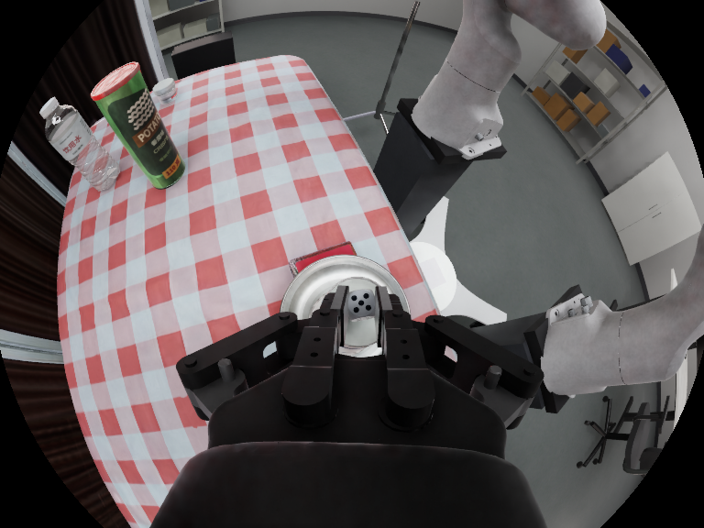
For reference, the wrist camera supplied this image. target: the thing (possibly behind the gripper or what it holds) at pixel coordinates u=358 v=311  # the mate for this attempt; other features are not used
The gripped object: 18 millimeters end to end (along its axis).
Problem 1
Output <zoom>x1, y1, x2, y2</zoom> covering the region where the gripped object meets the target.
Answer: <zoom>290, 240, 410, 360</zoom>
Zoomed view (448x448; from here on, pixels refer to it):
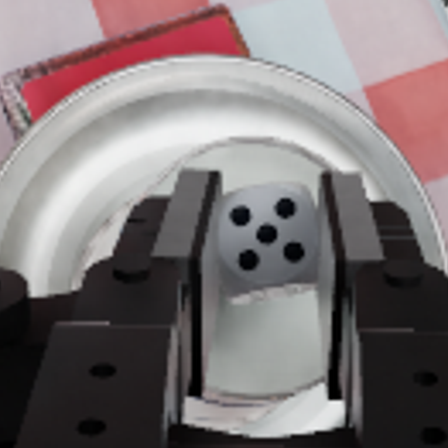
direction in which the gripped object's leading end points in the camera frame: [0.04, 0.34, 0.94]
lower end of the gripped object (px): (267, 252)
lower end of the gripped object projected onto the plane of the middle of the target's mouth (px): (253, 263)
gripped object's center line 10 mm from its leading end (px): (267, 242)
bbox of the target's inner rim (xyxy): [130, 141, 380, 393]

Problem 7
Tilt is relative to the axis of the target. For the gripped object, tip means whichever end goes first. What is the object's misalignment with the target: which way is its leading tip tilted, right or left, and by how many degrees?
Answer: Right, 12 degrees

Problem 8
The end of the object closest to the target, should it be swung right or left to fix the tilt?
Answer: It should be swung left.

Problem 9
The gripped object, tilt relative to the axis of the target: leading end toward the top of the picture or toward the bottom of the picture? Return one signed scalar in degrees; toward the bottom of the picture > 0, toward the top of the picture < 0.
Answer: 1
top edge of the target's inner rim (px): (256, 140)
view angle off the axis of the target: 14 degrees
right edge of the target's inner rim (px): (381, 266)
